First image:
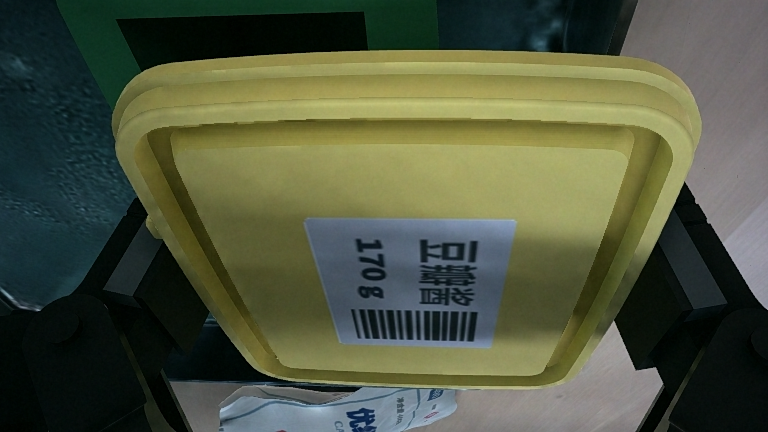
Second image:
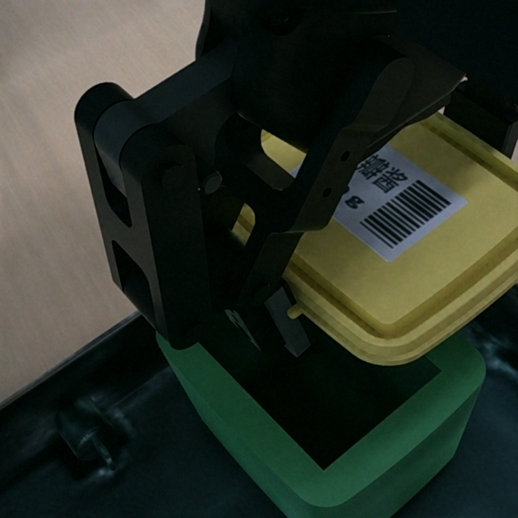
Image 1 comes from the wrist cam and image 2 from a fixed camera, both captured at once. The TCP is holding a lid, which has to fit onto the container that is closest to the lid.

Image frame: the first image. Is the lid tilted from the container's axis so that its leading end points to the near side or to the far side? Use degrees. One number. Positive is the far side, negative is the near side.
-1
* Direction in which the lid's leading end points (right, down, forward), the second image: [0.11, 0.61, 0.78]
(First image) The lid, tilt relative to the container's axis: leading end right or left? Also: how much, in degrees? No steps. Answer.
0 degrees
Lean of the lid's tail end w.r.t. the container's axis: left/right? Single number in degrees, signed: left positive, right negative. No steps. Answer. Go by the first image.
0
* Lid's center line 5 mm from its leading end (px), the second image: (365, 198)
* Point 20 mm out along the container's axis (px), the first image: (266, 210)
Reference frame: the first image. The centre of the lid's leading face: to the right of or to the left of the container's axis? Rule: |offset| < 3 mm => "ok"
Right
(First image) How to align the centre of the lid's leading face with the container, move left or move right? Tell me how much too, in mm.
25 mm left
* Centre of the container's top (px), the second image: (314, 347)
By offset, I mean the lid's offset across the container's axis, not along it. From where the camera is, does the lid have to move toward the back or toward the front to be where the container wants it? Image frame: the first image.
back
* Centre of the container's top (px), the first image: (281, 137)
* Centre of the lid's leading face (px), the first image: (396, 259)
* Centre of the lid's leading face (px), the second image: (365, 210)
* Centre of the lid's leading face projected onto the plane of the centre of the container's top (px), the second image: (367, 286)
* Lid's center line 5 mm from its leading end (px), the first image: (395, 285)
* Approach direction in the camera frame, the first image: [0.05, -0.80, 0.60]
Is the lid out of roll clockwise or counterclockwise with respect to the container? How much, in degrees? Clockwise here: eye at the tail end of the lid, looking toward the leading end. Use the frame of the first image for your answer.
1 degree counterclockwise
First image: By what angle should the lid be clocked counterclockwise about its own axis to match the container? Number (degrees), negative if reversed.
-1
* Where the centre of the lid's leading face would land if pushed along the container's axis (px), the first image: (402, 116)
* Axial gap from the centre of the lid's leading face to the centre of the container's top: 35 mm
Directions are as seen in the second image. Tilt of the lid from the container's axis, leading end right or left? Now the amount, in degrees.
0 degrees
